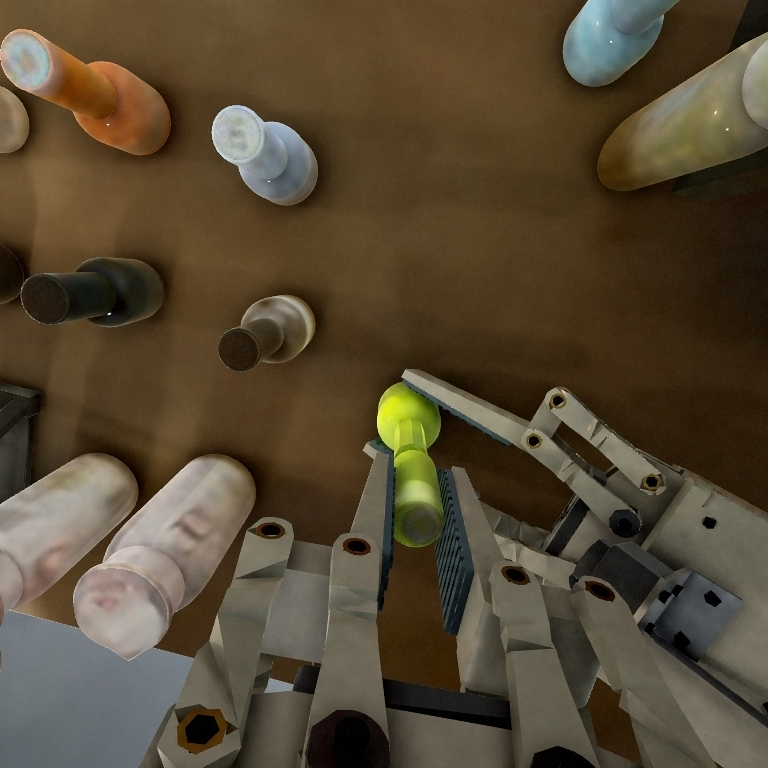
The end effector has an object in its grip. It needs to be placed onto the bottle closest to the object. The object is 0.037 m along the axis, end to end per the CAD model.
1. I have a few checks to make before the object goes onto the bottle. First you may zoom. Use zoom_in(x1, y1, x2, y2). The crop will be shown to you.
zoom_in(340, 420, 450, 530)
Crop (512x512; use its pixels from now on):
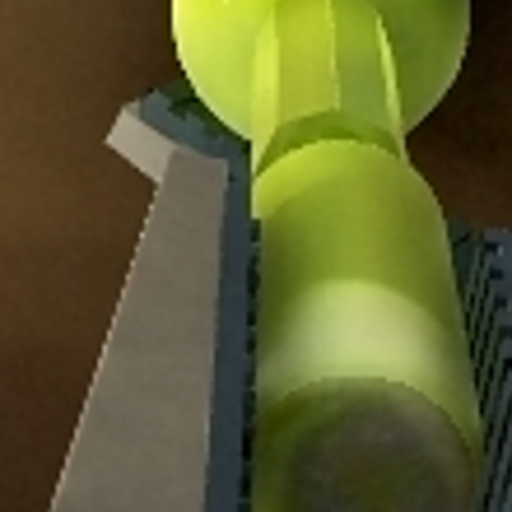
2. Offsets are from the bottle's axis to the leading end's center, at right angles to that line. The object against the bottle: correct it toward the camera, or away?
toward the camera
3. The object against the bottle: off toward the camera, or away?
away
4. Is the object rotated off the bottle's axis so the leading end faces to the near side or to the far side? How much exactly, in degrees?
near side, 1 deg
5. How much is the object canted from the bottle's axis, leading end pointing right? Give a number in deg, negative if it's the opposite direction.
0
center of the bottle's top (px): (331, 183)
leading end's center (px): (340, 233)
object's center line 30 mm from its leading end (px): (352, 428)
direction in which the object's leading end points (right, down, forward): [0.03, -0.26, 0.96]
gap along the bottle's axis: 2.9 mm
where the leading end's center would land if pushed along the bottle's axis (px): (339, 218)
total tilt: 1 deg
